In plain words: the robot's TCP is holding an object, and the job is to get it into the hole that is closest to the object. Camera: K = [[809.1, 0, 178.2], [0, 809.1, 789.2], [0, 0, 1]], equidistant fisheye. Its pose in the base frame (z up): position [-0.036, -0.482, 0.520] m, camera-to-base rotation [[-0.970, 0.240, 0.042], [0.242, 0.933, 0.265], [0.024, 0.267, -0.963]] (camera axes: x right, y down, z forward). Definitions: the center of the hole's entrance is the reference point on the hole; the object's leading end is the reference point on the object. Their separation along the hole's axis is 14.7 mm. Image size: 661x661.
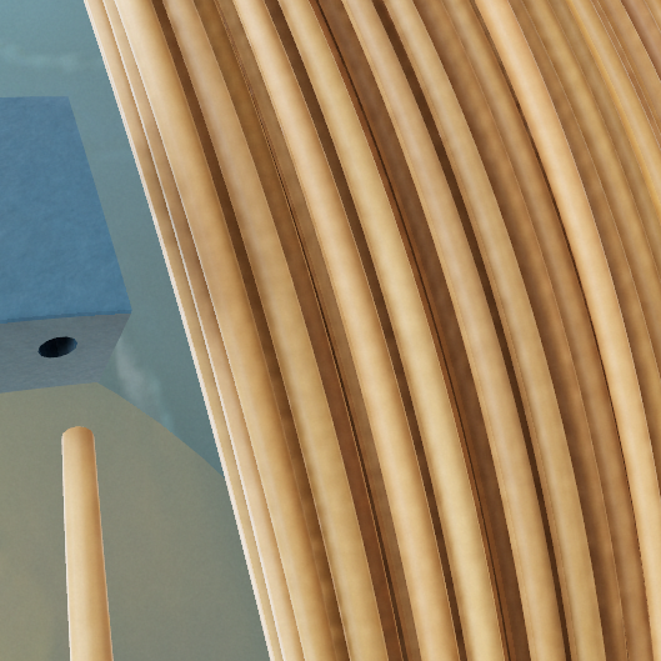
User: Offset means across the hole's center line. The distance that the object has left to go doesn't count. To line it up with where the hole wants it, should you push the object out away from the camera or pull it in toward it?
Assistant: Pull in
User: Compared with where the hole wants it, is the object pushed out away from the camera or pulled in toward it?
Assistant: Pushed out
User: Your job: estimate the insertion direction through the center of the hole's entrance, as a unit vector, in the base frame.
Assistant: [0.00, -0.97, -0.23]
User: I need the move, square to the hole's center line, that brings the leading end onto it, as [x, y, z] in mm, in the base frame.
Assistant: [-0.4, -0.9, 4.0]
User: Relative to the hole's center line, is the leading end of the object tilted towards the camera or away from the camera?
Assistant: away
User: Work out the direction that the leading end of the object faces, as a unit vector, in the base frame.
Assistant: [-0.12, -0.85, -0.51]
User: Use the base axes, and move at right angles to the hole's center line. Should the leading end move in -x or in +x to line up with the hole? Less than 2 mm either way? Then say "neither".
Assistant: neither
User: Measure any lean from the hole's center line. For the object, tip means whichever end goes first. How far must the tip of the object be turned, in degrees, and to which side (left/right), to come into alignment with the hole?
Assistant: 8 degrees, left
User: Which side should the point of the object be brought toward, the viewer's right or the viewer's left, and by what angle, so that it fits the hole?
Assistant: The viewer's left, 8°
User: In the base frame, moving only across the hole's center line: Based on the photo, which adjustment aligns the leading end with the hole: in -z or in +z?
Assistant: +z
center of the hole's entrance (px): [57, 347]
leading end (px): [77, 433]
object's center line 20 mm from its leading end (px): [83, 532]
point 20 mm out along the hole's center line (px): [83, 452]
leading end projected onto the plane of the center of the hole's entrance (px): [59, 359]
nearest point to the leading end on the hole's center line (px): [76, 423]
